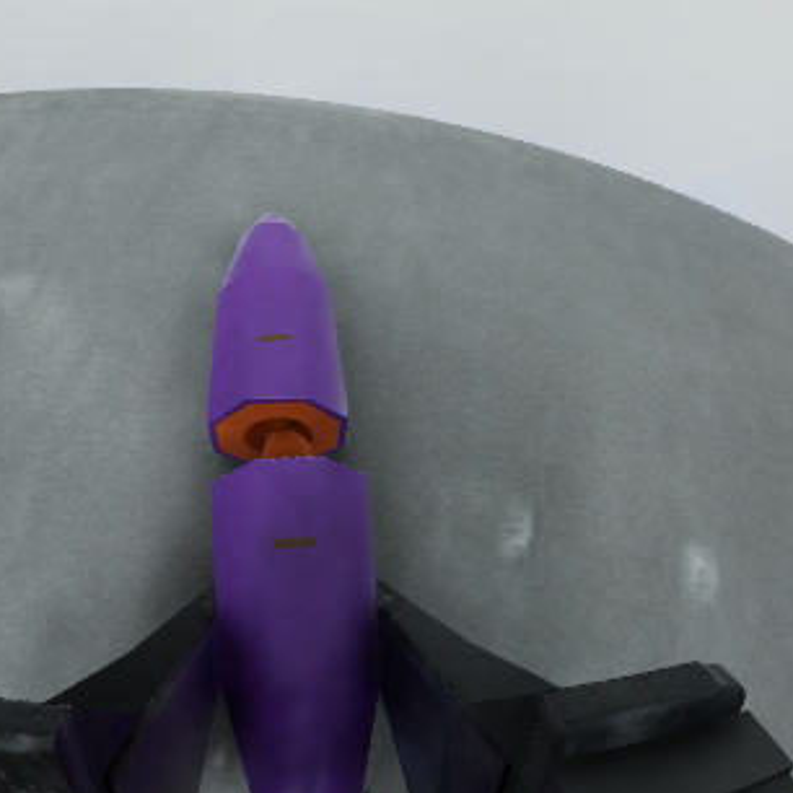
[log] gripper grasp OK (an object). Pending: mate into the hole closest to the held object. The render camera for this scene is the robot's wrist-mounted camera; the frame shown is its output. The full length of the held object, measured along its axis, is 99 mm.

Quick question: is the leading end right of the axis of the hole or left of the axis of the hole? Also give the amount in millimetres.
right, 2 mm
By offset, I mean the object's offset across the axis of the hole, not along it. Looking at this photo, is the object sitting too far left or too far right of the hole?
It's sitting too far right.
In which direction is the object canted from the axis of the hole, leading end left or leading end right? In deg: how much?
left, 1.3°
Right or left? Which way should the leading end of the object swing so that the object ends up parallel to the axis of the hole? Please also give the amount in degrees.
right, 1.3°
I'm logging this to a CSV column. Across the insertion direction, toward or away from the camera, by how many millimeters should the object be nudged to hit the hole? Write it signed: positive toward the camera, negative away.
-4
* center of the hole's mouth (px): (278, 436)
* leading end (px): (285, 434)
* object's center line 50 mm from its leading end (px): (298, 645)
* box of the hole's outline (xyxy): [244, 418, 311, 451]
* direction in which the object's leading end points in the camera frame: [-0.04, -0.88, 0.47]
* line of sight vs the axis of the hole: 60.7°
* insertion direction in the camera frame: [-0.02, -0.89, 0.46]
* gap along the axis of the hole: 2 mm
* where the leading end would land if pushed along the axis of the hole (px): (285, 426)
